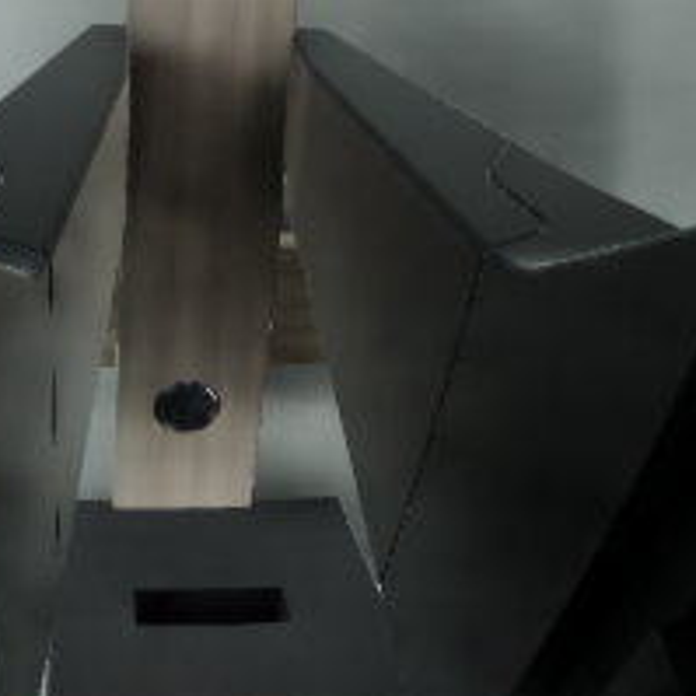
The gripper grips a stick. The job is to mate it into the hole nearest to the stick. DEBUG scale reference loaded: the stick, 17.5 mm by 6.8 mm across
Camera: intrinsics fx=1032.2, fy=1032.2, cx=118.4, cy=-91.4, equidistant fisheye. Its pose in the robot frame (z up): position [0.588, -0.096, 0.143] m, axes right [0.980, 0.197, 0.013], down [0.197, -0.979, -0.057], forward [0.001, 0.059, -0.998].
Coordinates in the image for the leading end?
(181, 493)

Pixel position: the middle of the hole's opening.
(211, 606)

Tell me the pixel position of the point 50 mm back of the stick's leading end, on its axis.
(202, 148)

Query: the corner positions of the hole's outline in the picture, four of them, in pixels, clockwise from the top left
(133, 589), (281, 586), (291, 622), (135, 626)

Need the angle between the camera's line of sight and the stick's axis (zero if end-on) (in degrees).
48°

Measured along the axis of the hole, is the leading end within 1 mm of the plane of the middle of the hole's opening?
No

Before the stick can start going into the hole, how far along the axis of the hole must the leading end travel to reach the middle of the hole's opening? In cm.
1.27 cm

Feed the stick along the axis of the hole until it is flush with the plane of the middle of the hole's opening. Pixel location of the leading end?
(177, 571)

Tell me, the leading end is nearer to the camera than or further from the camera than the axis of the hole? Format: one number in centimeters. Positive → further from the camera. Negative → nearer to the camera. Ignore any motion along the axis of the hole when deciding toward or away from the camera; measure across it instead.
0.84

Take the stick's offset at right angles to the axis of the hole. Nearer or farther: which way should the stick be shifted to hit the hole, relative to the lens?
Nearer

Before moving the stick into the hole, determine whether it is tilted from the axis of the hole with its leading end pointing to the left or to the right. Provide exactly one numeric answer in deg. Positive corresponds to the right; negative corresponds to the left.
-1

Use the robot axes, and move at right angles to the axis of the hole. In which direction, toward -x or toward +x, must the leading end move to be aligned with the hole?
+x

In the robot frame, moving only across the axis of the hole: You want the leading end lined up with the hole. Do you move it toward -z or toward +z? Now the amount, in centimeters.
+z, 0.89 cm

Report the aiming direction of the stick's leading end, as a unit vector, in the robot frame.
[0.17, -0.96, -0.23]

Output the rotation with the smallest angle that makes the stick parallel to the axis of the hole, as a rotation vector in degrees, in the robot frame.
[-13, -2, 0]

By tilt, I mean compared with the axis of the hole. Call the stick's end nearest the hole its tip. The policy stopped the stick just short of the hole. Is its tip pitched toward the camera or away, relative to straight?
Its tip is pitched away from the camera.

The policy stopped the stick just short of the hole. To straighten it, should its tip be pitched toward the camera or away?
Its tip should be pitched toward the camera.

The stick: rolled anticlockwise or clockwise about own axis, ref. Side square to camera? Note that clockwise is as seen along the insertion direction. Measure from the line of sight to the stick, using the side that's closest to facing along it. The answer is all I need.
Anticlockwise

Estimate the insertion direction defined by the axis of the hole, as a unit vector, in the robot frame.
[0.17, -0.99, 0.00]

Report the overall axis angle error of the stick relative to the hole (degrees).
13°
